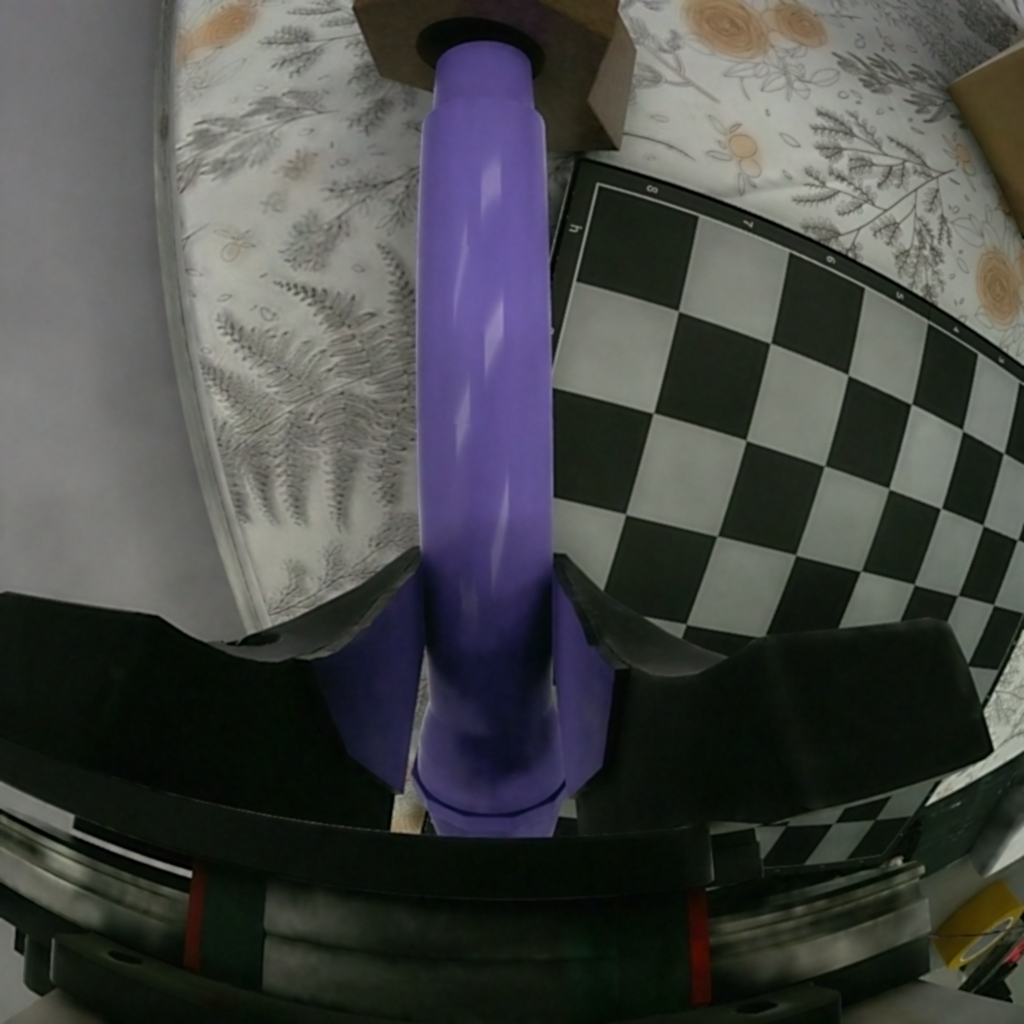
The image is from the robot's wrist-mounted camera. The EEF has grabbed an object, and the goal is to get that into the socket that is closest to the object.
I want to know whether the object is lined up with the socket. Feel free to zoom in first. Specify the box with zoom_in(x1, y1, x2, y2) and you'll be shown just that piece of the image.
zoom_in(220, 0, 740, 520)
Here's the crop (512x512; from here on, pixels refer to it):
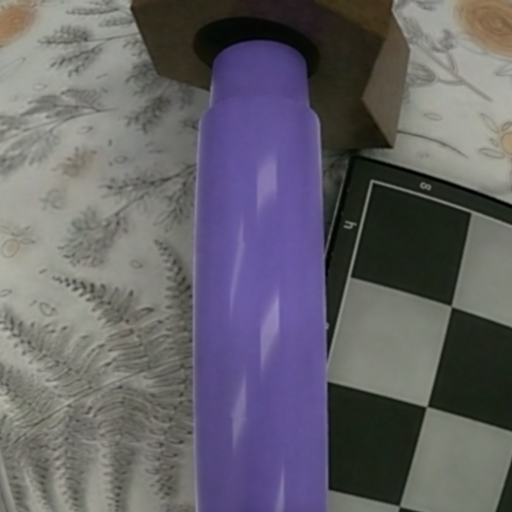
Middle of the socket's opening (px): (256, 53)
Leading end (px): (259, 63)
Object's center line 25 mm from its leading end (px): (259, 138)
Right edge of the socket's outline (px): (319, 68)
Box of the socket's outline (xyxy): [192, 17, 320, 84]
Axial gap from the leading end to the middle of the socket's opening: 3 mm
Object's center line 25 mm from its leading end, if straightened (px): (240, 138)
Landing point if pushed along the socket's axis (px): (261, 55)
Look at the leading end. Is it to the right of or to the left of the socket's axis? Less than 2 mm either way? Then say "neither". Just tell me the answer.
neither
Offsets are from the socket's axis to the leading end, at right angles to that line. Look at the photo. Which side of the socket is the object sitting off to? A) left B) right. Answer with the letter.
B
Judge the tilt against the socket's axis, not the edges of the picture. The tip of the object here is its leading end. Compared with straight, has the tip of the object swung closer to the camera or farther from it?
farther
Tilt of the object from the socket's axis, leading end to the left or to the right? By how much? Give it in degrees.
11° left
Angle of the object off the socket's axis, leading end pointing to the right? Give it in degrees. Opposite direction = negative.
-11
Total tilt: 11°
